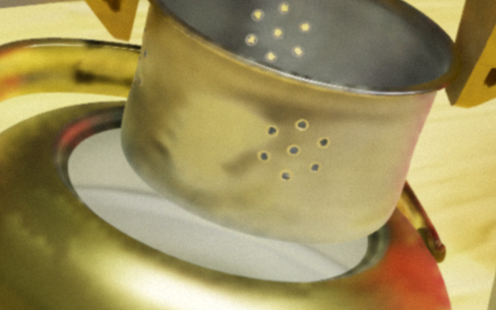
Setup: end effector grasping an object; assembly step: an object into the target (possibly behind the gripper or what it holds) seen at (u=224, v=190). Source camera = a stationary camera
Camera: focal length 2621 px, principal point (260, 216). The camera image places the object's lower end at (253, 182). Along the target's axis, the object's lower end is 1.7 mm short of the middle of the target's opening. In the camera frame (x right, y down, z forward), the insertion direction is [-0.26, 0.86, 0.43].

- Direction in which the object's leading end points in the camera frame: [-0.26, 0.86, 0.43]
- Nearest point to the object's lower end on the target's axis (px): (226, 183)
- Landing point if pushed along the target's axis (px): (251, 188)
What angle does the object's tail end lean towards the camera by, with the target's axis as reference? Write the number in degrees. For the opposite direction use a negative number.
0
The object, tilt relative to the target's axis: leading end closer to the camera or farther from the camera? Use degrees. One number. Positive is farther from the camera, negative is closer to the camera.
0
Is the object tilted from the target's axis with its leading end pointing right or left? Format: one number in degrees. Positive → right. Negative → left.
0
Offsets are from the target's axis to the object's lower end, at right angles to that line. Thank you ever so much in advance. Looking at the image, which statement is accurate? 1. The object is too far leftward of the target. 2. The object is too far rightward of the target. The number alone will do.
2
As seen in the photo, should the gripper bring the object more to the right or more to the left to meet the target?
It should bring it more to the left.
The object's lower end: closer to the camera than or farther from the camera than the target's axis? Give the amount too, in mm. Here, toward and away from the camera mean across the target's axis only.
Farther, 5.0 mm
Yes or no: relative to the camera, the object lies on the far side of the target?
Yes
